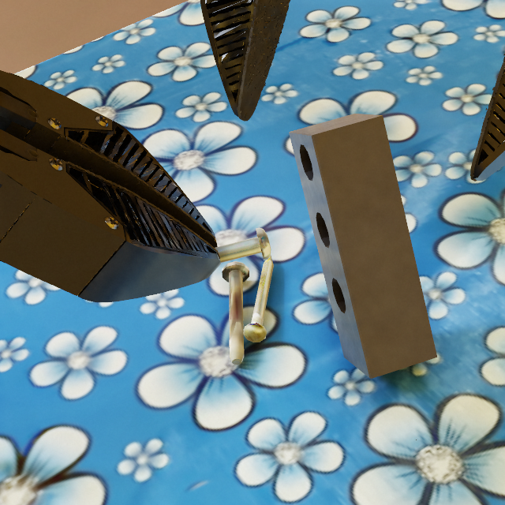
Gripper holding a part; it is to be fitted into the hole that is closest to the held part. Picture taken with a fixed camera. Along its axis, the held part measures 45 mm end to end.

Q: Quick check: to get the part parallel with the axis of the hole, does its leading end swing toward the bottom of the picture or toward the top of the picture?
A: up
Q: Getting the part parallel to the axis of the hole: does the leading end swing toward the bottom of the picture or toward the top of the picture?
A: up
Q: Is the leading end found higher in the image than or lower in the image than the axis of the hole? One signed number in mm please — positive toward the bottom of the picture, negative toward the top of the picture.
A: -1.3
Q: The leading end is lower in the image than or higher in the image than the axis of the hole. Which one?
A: higher
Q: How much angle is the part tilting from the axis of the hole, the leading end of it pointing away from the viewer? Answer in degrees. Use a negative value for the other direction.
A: -10
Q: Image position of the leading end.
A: (269, 242)
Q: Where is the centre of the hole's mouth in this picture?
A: (322, 230)
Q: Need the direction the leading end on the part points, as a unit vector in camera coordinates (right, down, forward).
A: [0.97, -0.25, 0.00]
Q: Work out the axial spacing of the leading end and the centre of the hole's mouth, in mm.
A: 19.9
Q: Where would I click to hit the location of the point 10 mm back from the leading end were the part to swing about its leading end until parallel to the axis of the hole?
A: (241, 250)
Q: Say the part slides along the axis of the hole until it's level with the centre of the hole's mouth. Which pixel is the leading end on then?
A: (322, 226)
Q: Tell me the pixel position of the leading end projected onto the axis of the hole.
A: (269, 246)
